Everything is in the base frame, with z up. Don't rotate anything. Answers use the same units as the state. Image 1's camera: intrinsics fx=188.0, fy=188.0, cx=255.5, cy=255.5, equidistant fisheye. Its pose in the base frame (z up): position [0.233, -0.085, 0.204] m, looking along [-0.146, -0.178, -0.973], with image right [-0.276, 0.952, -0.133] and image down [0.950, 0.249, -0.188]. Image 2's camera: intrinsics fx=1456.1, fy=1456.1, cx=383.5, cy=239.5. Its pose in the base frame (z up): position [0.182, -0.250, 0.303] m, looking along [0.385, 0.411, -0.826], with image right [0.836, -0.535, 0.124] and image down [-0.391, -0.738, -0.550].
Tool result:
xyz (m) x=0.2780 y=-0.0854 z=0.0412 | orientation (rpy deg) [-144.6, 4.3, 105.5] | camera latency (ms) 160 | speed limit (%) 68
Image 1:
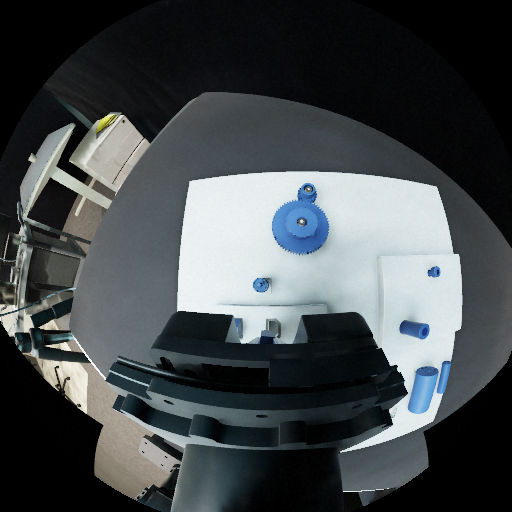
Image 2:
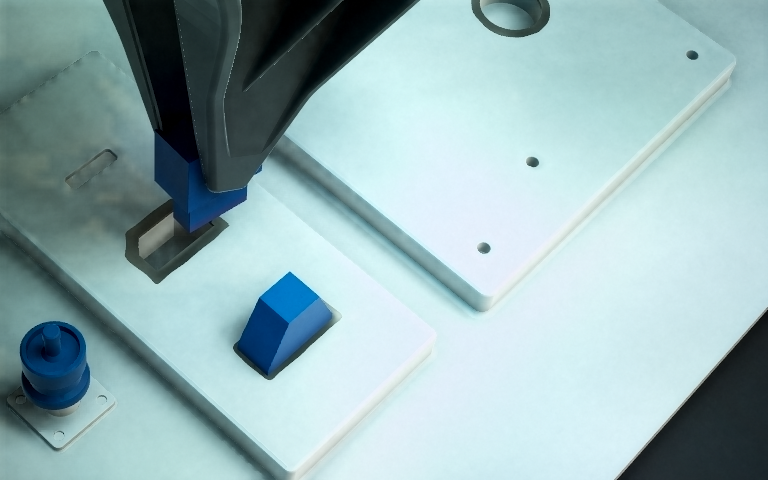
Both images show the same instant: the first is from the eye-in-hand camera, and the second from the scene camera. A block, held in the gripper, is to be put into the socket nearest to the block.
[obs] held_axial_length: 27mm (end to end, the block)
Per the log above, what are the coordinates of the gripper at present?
x=0.2780 y=-0.0854 z=0.0412
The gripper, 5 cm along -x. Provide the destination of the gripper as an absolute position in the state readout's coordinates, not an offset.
x=0.2280 y=-0.0854 z=0.0412
